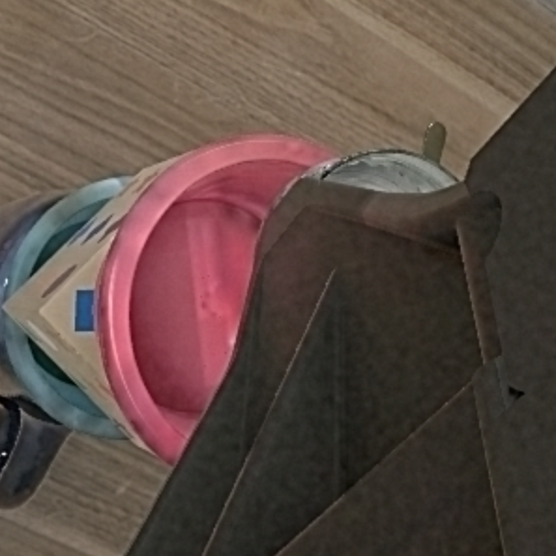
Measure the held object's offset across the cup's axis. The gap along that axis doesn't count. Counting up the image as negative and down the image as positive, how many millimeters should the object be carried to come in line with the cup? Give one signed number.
+7.1 mm
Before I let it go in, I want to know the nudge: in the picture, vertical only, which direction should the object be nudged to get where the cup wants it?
Down
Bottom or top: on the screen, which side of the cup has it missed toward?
top
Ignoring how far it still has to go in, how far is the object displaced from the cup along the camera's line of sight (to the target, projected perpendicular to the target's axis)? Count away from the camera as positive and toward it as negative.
-2.8 mm
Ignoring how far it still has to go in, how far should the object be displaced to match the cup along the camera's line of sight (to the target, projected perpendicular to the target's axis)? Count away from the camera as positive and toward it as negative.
+2.8 mm
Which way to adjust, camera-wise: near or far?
Far.
